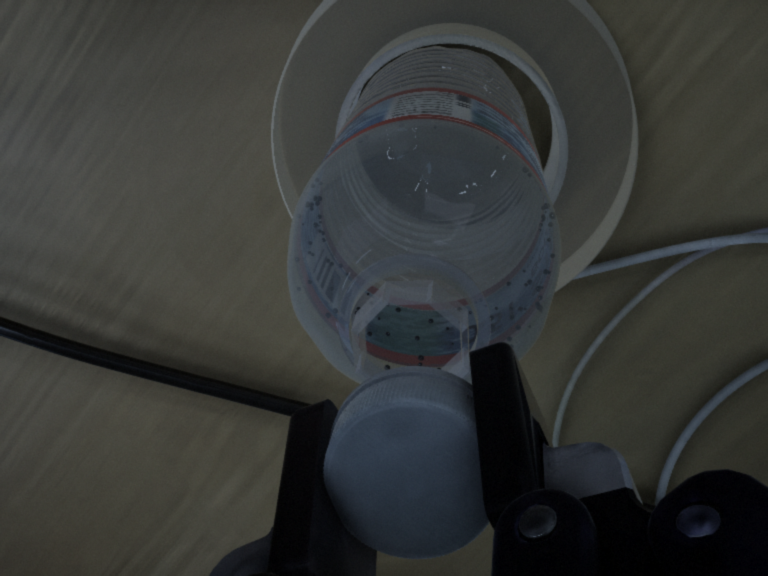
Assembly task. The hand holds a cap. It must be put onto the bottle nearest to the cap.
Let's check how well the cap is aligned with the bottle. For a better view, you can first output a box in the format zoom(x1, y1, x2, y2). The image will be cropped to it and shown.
zoom(260, 200, 610, 550)
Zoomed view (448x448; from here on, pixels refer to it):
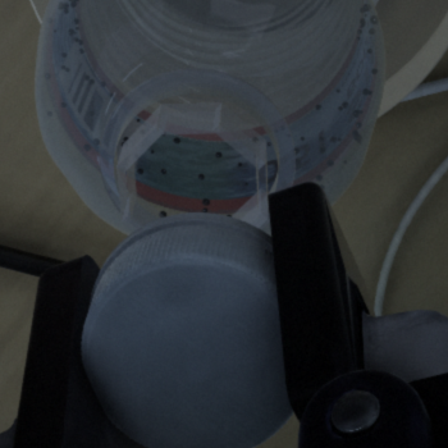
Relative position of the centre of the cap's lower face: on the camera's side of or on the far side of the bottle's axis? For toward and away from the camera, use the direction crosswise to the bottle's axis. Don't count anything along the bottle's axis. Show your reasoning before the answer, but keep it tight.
Leading end at (202, 316), bottle at (192, 193)
Gap along the axis ≈ 25.7 mm
Pushed straight on, it lands at (211, 222)
Its miss has a component of 26.1 px away from the camera
Scale that way ≈ 6.03 px/mm
Offset = 26.1 / 6.03 = 4.3 mm
So: Far side
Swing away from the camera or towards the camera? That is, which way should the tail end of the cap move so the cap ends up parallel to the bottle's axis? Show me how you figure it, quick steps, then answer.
If it were straight, the cap would be seen about 33° from end-on
It's seen about 27° from end-on
Its tail end leans 33 - 27 = 6° towards the camera, so its leading end points away from the camera
So: Away
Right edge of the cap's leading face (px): (314, 333)
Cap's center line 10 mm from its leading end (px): (194, 353)
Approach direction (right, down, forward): [0.09, -0.38, 0.92]
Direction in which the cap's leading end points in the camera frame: [0.13, -0.28, 0.95]
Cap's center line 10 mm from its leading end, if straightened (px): (198, 361)
